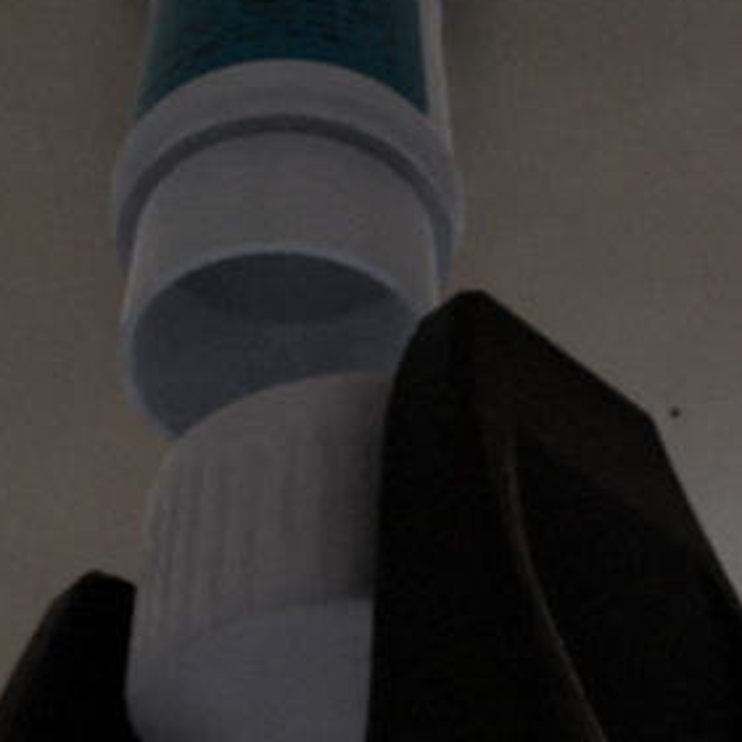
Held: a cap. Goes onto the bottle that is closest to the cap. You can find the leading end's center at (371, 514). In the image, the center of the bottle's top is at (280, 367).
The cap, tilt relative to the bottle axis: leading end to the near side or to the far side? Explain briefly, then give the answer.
Leading end at (371, 514)
10 mm back along its center line: (372, 625)
If it were straight, that would be at (373, 619)
The difference has a component of 5.4 px to the far side
At about 7.86 px/mm, that's 5.4 / 7.86 = 0.7 mm
Its tail end leans asin(0.7 / 10) = 4° that way, so its leading end points to the near side
Final answer: near side
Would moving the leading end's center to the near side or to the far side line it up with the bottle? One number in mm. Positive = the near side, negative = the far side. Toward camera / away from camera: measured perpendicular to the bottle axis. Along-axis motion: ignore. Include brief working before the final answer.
Leading end at (371, 514), bottle at (280, 367)
Gap along the axis ≈ 21.2 mm
Pushed straight on, it lands at (367, 334)
Its miss has a component of 34.2 px to the near side
Scale that way ≈ 7.69 px/mm
Offset = 34.2 / 7.69 = 4.4 mm
Final answer: -4.4
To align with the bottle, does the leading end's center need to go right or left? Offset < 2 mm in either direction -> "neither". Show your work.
Leading end at (371, 514), bottle at (280, 367)
Gap along the axis ≈ 21.2 mm
Pushed straight on, it lands at (367, 334)
Its miss has a component of 86.7 px right
Scale that way ≈ 10.69 px/mm
Offset = 86.7 / 10.69 = 8.1 mm
Final answer: left
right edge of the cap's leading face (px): (591, 517)
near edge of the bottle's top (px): (278, 240)
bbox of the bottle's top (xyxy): [116, 241, 443, 474]
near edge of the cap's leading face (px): (379, 368)
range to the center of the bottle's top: 13.0 cm
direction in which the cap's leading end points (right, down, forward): [-0.01, -0.70, 0.72]
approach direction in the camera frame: [-0.02, -0.65, 0.76]
